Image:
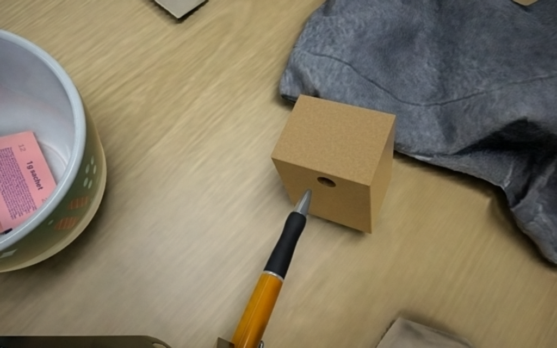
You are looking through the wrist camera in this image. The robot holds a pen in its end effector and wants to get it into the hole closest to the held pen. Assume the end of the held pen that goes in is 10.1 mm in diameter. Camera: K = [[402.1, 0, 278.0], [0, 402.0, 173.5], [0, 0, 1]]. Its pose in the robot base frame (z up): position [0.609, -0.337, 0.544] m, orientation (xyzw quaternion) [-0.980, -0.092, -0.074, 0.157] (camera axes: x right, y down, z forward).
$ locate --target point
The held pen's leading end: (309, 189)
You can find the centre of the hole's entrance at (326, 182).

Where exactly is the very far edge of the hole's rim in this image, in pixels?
(324, 185)
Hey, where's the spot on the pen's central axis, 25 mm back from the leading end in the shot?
(293, 228)
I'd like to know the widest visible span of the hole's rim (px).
20
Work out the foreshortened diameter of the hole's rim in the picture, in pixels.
7
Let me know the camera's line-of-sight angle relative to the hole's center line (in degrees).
68
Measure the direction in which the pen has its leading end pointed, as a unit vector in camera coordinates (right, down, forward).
[0.37, -0.77, 0.52]
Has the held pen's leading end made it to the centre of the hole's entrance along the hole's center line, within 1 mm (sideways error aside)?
no
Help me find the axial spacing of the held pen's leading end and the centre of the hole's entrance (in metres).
0.009
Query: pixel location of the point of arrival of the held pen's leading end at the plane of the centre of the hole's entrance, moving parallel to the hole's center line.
(315, 176)
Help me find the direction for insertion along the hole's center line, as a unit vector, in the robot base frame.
[0.25, 0.97, 0.00]
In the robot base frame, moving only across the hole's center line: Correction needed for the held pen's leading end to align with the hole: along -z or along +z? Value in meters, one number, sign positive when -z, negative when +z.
+0.001
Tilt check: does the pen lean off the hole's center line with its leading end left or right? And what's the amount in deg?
0 degrees
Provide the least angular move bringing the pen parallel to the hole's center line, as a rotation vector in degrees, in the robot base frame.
[11, -3, 1]
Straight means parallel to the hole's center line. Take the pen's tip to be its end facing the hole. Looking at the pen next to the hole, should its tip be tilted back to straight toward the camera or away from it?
Its tip should be tilted back toward the camera.
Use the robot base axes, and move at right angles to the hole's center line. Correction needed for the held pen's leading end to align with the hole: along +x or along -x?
+x
